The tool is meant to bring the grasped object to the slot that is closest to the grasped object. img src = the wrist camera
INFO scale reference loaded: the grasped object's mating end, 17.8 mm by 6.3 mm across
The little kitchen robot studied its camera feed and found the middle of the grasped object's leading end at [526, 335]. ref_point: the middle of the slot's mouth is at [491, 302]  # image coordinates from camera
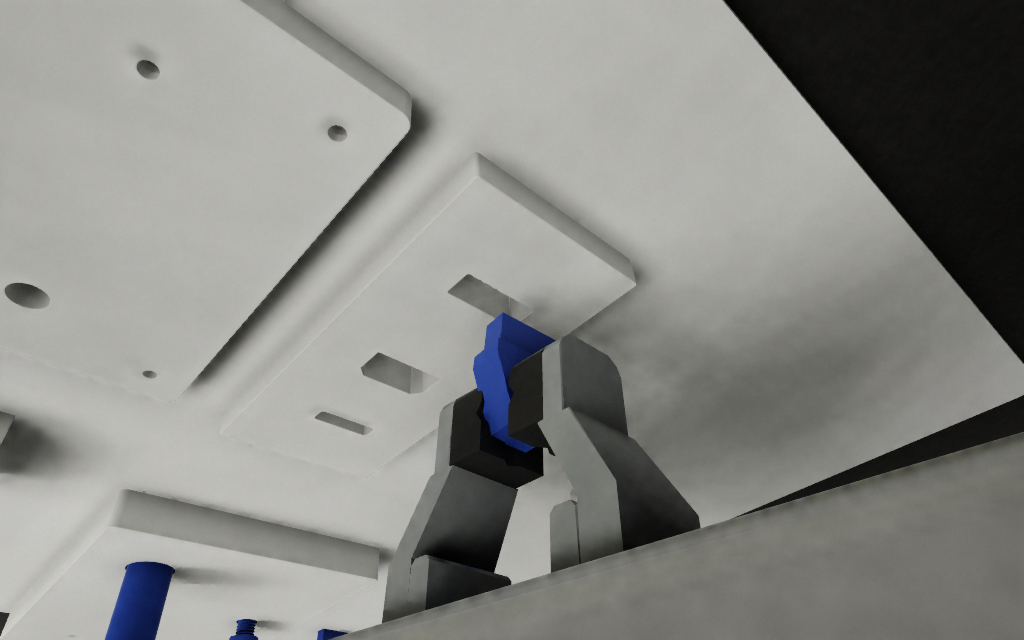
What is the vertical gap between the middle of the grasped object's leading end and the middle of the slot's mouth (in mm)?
10.6 mm

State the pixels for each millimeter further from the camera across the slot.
2.9

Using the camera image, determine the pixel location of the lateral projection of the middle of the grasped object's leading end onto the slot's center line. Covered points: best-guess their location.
[494, 336]

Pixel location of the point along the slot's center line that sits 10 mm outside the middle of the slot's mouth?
[494, 334]

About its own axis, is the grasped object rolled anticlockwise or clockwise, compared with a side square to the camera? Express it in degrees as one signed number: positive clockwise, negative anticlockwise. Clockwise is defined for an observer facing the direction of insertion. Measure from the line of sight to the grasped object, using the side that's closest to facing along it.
35

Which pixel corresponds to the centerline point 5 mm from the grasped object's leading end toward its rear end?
[525, 353]

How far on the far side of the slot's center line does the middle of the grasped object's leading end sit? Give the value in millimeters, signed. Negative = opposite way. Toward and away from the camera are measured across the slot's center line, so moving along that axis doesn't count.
1.0

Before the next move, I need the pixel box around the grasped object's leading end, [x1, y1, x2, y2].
[486, 312, 565, 358]

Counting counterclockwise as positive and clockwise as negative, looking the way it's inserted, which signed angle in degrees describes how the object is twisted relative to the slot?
6°

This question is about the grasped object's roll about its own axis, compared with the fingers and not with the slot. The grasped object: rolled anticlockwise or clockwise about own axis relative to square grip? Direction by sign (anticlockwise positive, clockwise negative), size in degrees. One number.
6

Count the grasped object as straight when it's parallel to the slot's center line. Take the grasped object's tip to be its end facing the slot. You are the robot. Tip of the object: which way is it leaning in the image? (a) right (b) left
a

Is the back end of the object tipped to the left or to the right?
left

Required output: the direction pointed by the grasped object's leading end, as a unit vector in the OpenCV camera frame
[0.06, -0.76, 0.65]

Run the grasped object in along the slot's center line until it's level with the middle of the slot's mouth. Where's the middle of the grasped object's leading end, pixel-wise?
[522, 301]
